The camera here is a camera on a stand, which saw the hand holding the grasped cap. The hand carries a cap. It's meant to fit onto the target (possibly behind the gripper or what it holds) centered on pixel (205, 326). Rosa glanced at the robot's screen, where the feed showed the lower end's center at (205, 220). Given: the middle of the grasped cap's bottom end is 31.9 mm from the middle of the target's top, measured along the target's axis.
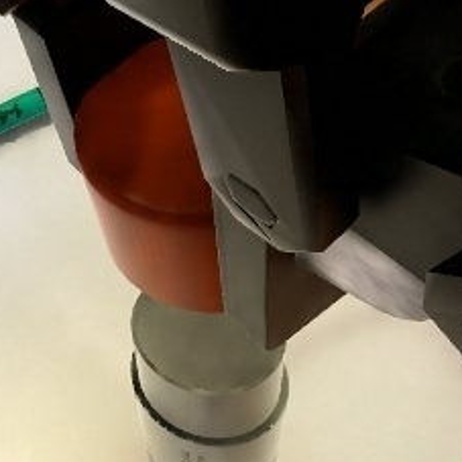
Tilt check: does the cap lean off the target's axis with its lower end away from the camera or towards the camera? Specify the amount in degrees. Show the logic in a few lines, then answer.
Lower end at (205, 220)
10 mm back along its center line: (200, 184)
If it were straight, that would be at (204, 177)
The difference has a component of 6.2 px towards the camera
At about 6.2 px/mm, that's 6.2 / 6.2 = 1.0 mm
Its upper end leans asin(1.0 / 10) = 6° that way, so its lower end points away from the camera
Final answer: 6° away

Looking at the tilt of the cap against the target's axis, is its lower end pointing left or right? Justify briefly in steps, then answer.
Lower end at (205, 220)
10 mm back along its center line: (200, 184)
If it were straight, that would be at (204, 177)
The difference has a component of 4.2 px left
At about 8.45 px/mm, that's 4.2 / 8.45 = 0.5 mm
Its upper end leans asin(0.5 / 10) = 3° that way, so its lower end points right
Final answer: right
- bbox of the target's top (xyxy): [130, 265, 287, 395]
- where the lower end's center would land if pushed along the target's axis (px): (207, 324)
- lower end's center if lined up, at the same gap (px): (203, 222)
